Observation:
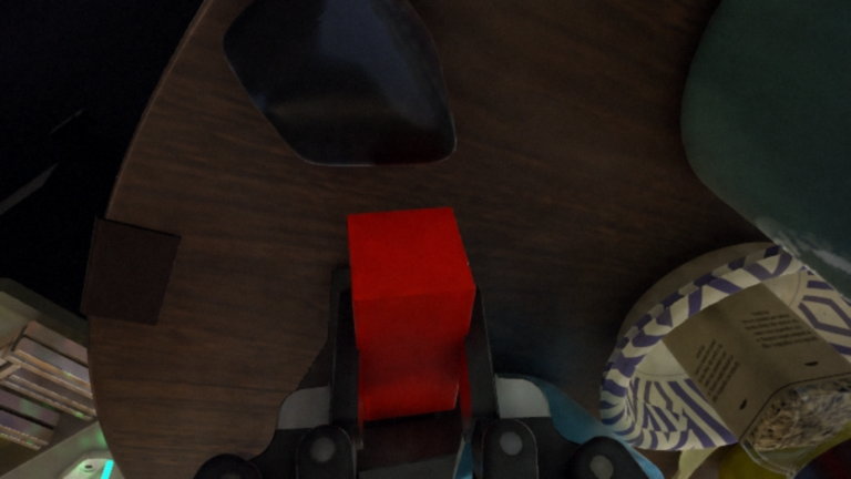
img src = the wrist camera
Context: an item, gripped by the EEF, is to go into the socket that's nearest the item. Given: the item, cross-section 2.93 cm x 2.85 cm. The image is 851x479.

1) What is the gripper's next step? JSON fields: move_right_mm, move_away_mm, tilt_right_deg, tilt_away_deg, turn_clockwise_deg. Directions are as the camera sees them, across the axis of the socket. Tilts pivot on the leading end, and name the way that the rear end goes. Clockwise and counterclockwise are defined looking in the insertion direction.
{"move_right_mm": -4.5, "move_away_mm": 0.1, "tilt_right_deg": 1, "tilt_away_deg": 6, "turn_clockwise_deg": -2}
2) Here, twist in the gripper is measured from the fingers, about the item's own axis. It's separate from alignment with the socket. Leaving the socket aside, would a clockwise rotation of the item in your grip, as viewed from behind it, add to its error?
No
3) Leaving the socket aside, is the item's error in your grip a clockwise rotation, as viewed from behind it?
No
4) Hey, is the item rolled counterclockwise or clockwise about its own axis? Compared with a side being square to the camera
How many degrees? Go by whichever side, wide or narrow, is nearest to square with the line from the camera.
counterclockwise, 9°
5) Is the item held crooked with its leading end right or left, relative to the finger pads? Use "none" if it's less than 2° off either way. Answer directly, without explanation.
none
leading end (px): [403, 374]
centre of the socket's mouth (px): [390, 383]
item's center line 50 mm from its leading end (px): [406, 273]
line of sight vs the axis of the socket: 35°
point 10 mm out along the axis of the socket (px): [390, 364]
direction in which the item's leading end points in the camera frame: [-0.04, 0.71, 0.70]
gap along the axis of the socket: 5.0 mm
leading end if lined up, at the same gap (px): [390, 373]
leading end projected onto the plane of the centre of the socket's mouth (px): [403, 383]
